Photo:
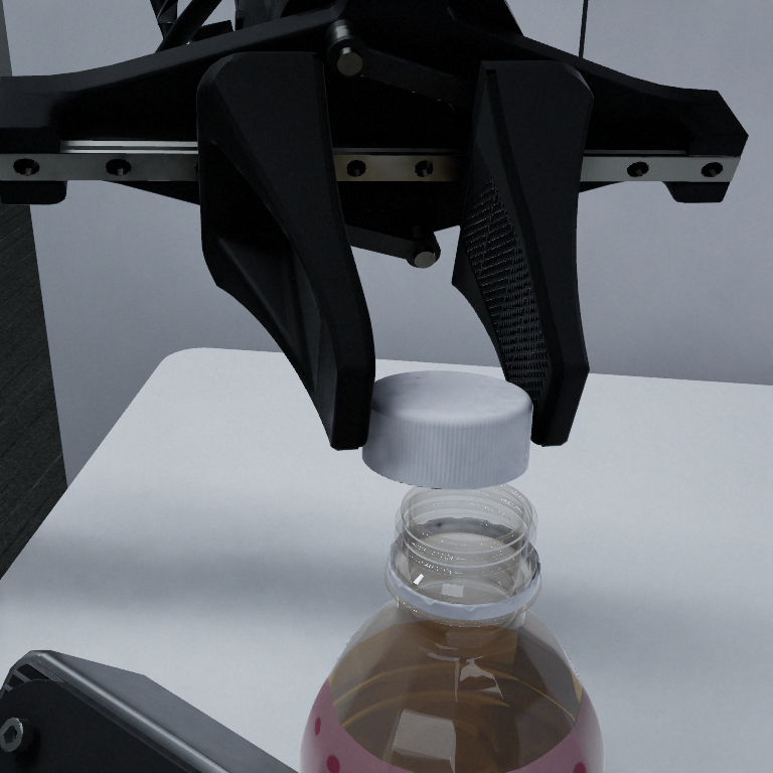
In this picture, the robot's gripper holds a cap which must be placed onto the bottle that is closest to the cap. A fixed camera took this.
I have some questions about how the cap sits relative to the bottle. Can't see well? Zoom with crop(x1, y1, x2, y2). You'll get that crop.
crop(290, 350, 580, 640)
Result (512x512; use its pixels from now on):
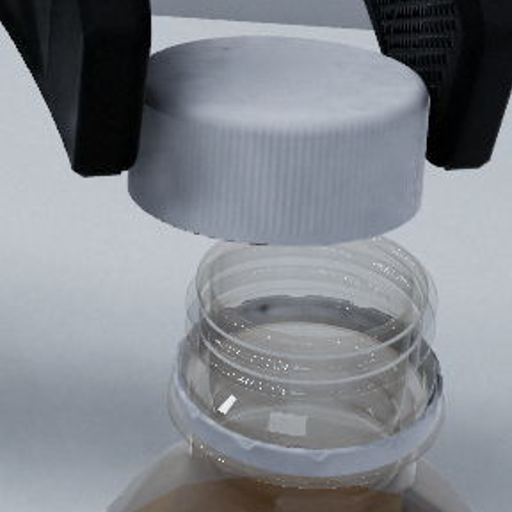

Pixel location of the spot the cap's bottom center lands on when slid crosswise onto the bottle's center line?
(320, 177)

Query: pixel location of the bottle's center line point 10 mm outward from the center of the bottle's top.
(318, 195)

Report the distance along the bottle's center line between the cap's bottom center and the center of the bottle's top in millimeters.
12.2 mm

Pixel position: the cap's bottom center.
(273, 192)

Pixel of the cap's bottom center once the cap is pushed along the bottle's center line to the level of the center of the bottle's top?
(269, 292)

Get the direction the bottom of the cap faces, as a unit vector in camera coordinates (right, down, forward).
[-0.04, 0.96, 0.29]

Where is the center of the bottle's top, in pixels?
(314, 276)

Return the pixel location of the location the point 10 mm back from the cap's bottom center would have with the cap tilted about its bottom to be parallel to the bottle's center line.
(277, 105)

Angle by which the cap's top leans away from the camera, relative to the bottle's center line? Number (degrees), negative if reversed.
10

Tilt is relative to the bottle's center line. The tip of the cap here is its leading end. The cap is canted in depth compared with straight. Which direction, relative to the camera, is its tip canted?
Toward the camera

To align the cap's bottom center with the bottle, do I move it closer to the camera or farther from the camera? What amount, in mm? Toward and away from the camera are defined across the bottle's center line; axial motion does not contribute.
3.6 mm farther
